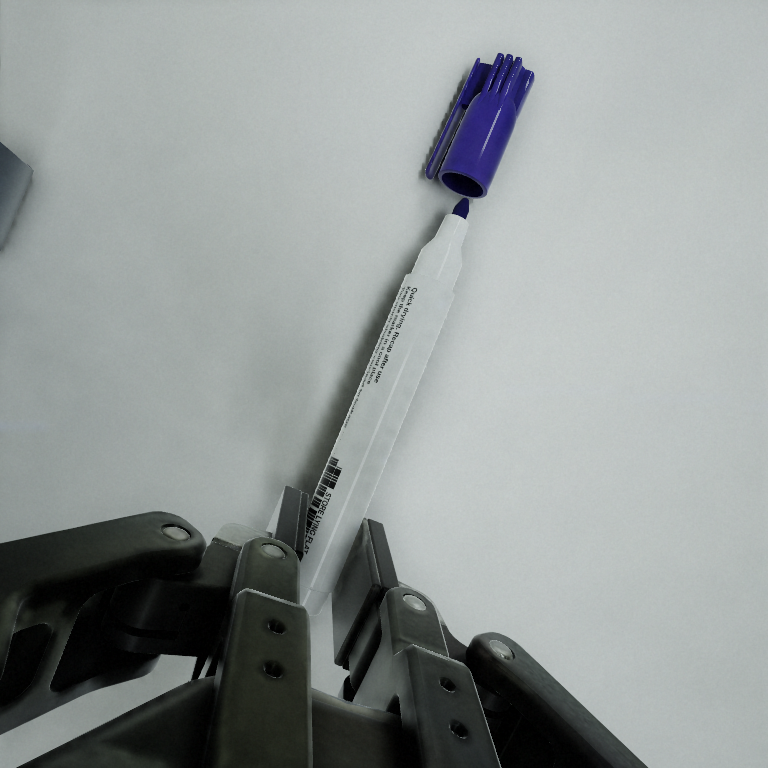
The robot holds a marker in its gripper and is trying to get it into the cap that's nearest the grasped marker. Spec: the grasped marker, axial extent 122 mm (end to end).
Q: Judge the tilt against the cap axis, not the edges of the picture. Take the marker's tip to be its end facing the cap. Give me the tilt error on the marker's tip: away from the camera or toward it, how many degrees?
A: Away from the camera, 5°

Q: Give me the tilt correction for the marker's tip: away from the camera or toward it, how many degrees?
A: Toward the camera, 5°

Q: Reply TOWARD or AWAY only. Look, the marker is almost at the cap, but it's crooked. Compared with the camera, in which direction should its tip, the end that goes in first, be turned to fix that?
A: TOWARD

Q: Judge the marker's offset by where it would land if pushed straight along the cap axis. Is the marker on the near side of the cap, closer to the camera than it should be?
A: Yes

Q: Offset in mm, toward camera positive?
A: 3.8 mm

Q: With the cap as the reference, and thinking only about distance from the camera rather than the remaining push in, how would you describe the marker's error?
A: Closer to the camera than the target

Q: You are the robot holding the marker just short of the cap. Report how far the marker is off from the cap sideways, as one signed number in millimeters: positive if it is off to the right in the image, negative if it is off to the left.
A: +2.6 mm

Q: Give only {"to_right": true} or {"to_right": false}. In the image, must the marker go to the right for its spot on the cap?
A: {"to_right": false}
